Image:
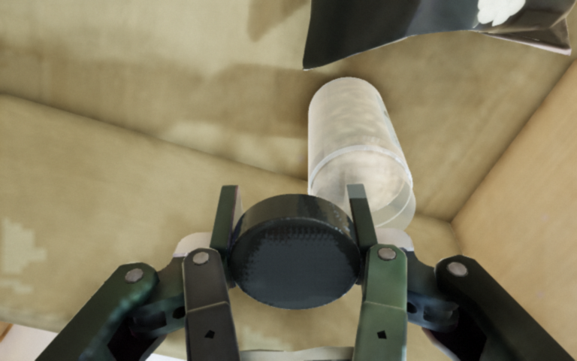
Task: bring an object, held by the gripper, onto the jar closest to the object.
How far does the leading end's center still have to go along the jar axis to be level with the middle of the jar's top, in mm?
13.8 mm
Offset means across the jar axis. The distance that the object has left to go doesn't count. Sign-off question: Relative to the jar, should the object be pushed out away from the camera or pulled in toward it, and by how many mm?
In toward the camera, 0.8 mm
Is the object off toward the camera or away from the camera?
away from the camera
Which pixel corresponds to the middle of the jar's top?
(363, 210)
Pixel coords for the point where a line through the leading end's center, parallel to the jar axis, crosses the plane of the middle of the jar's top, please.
(295, 217)
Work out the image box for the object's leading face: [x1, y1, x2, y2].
[233, 193, 357, 283]
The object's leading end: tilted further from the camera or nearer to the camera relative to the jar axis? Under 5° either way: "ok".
ok
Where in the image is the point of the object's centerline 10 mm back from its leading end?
(294, 263)
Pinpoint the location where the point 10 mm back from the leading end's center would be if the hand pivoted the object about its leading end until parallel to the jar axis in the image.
(294, 263)
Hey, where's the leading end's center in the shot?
(295, 242)
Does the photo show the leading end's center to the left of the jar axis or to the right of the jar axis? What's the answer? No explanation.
left
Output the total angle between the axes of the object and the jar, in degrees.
1.0°
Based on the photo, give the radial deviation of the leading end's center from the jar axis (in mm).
26.0 mm
